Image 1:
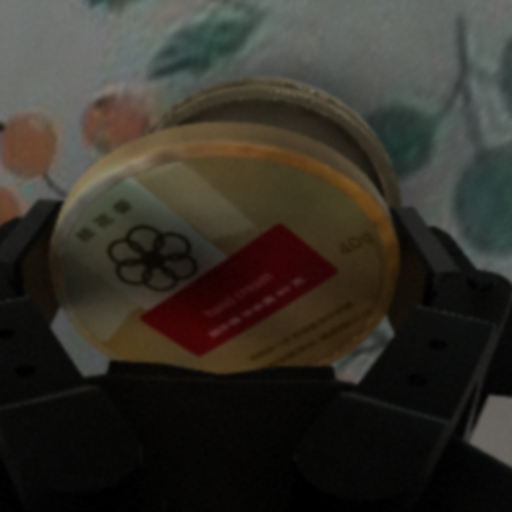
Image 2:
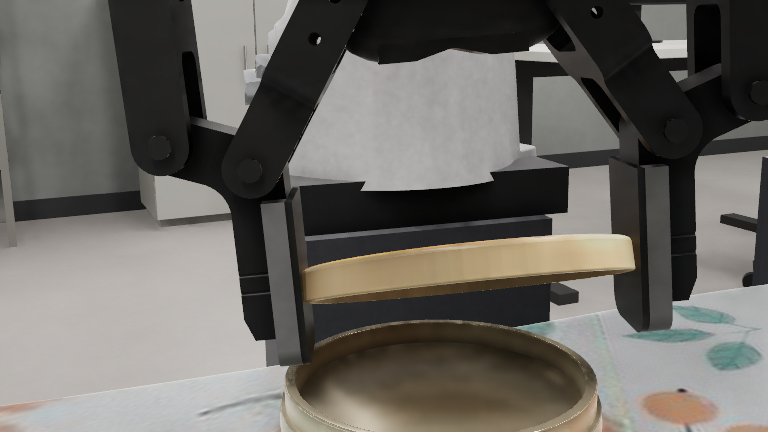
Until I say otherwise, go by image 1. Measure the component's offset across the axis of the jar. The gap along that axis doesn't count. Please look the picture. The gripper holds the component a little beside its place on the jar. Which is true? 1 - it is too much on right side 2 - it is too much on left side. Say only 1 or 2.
2
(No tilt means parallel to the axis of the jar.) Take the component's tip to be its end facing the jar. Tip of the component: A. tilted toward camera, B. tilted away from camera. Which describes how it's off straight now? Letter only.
A
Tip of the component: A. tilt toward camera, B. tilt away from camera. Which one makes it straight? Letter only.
B
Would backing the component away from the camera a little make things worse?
Yes
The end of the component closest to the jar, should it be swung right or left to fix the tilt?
It should be swung right.
